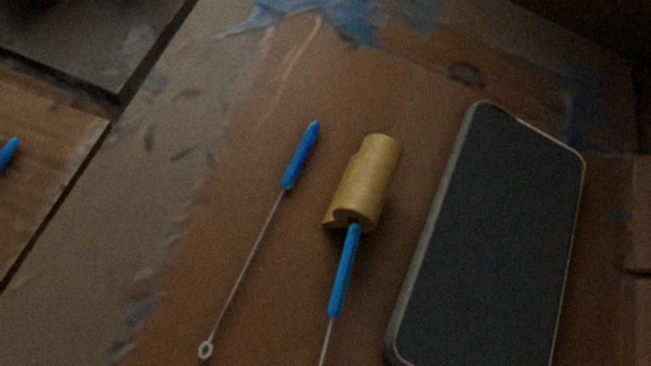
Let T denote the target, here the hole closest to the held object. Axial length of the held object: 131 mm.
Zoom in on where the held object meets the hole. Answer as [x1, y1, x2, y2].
[280, 210, 380, 310]
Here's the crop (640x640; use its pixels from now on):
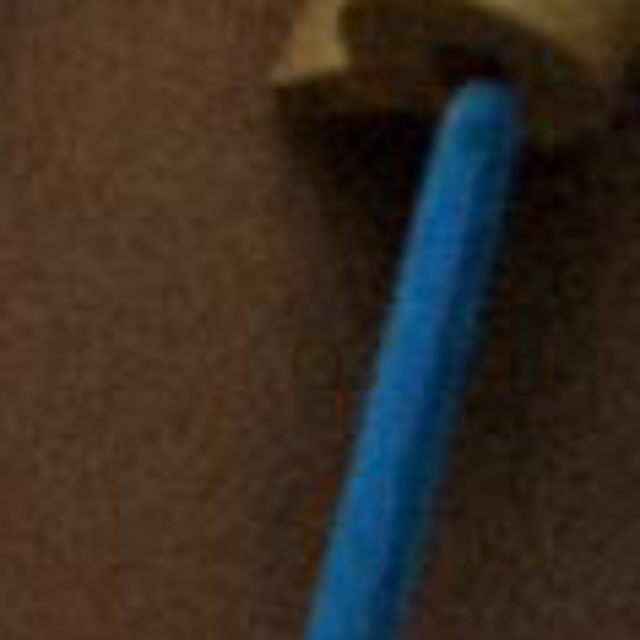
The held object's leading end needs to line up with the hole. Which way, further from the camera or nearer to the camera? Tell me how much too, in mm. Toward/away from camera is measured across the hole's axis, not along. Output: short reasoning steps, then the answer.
Leading end at (489, 91), hole at (469, 71)
Gap along the axis ≈ 0.7 mm
Pushed straight in, it lands at (493, 83)
Its miss has a component of 2.2 px further from the camera
Scale that way ≈ 6.06 px/mm
Offset = 2.2 / 6.06 = 0.4 mm
So: Nearer, 0.4 mm
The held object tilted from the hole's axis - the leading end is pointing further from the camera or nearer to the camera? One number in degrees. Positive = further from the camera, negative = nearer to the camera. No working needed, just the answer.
+6
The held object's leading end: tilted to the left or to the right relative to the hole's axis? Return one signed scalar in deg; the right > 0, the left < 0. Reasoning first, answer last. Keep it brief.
Leading end at (489, 91)
30 mm back along its center line: (394, 468)
If it were straight, that would be at (338, 465)
The difference has a component of 52.6 px to the right
At about 15.07 px/mm, that's 52.6 / 15.07 = 3.5 mm
Its tail end leans asin(3.5 / 30) = 7° that way, so its leading end points to the left
So: -7
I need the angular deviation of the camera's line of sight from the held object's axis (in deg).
59°
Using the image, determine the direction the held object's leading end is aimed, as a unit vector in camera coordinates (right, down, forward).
[0.25, -0.78, 0.57]
